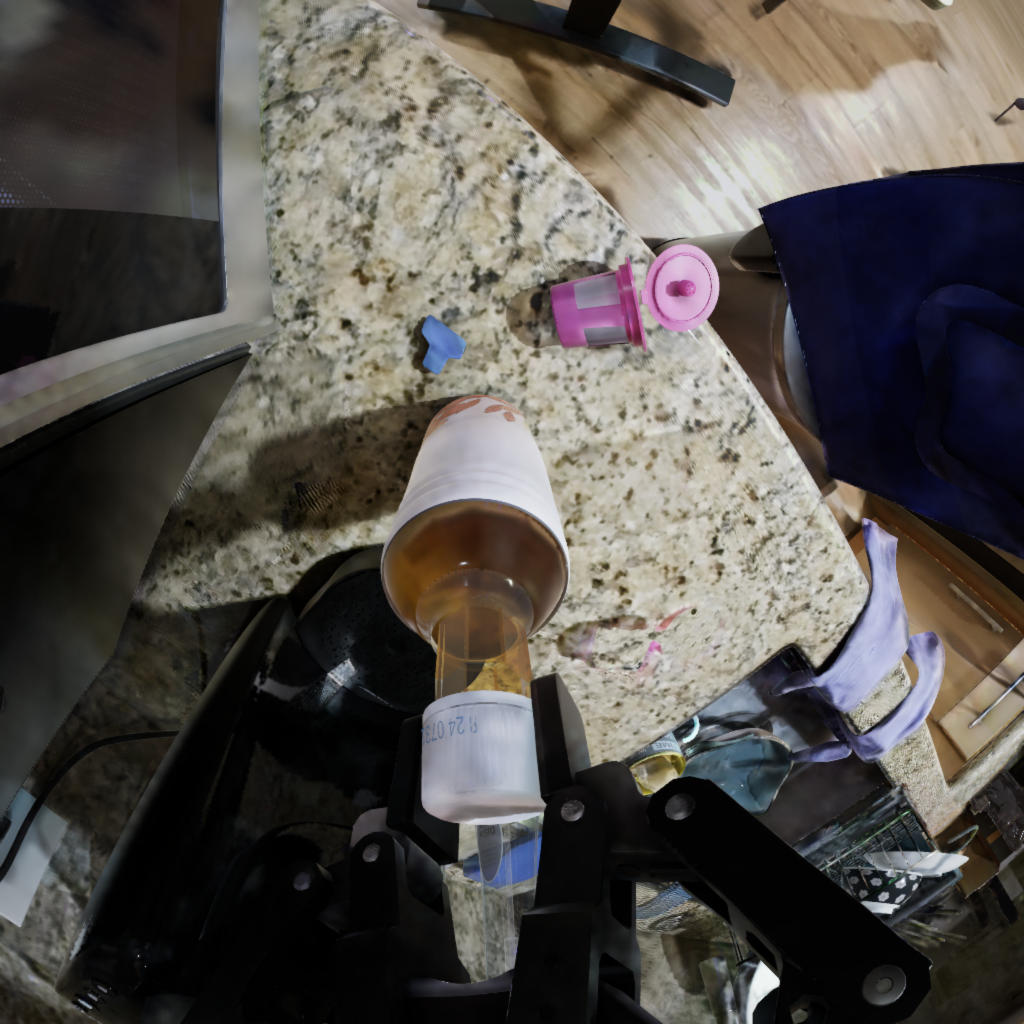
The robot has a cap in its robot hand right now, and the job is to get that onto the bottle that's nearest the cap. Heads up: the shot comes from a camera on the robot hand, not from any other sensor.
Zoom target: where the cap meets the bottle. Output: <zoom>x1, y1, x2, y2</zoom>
<zoom>350, 610, 580, 840</zoom>
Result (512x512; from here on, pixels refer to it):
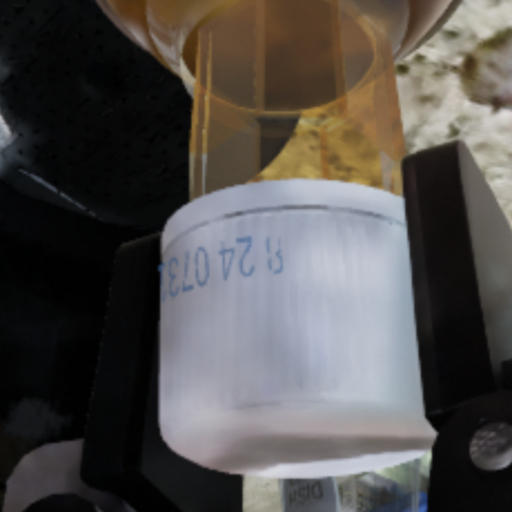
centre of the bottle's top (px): (296, 186)
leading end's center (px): (297, 242)
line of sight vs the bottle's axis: 46°
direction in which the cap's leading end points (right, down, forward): [-0.07, -0.65, 0.75]
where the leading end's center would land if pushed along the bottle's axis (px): (296, 216)
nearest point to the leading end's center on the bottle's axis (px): (297, 212)
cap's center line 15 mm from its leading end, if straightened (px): (299, 346)
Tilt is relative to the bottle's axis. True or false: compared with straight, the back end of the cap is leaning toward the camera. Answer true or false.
false
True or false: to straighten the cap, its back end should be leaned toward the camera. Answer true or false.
true
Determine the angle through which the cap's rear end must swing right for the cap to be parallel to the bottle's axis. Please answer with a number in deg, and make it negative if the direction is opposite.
-1
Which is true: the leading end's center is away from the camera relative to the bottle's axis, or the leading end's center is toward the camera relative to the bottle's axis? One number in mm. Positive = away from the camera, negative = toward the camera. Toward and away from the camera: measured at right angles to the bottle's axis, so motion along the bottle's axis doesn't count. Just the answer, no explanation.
+5
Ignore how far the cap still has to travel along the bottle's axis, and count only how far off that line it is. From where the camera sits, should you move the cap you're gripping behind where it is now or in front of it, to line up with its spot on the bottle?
In front
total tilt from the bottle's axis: 15°
